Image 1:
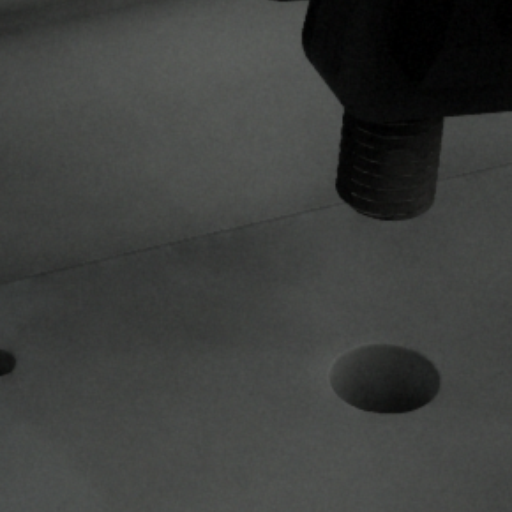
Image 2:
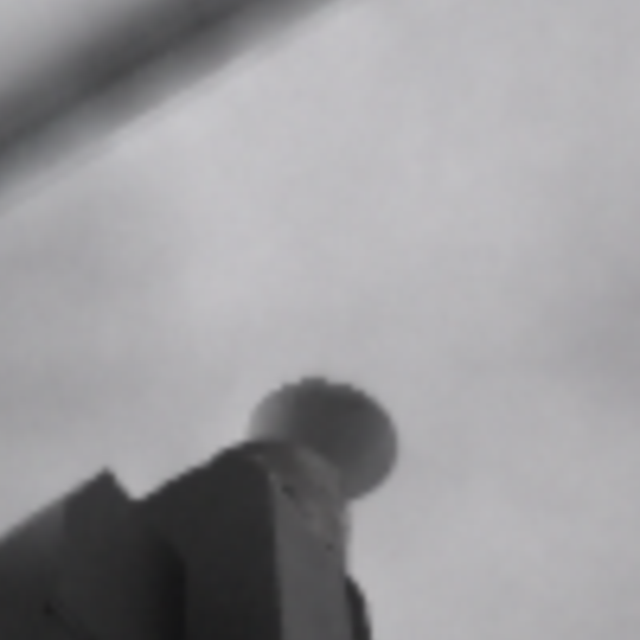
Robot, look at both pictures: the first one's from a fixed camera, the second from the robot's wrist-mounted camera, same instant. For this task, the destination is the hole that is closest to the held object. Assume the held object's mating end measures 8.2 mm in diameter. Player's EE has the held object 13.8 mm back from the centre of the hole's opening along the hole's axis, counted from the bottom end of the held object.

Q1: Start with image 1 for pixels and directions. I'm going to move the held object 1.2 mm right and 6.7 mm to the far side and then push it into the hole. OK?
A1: No. That move goes the wrong way. Move the held object 1.2 mm right and 6.7 mm to the near side. Then slide it straight in.
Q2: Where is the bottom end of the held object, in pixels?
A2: x=385, y=193
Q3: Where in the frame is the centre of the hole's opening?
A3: x=384, y=377
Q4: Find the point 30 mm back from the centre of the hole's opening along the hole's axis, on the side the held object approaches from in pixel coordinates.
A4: x=408, y=82
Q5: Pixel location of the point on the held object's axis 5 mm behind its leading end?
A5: x=390, y=143
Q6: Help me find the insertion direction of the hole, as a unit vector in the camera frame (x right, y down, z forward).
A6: [-0.03, 0.79, 0.61]
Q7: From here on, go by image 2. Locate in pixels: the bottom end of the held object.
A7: x=269, y=503
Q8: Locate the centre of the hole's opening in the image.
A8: x=319, y=444
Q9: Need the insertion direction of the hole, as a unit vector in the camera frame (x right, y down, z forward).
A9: [0.10, -0.45, 0.89]
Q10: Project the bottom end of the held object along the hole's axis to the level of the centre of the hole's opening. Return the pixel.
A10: x=288, y=351
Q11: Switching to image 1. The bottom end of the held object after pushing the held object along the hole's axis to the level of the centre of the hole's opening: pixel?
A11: x=374, y=325
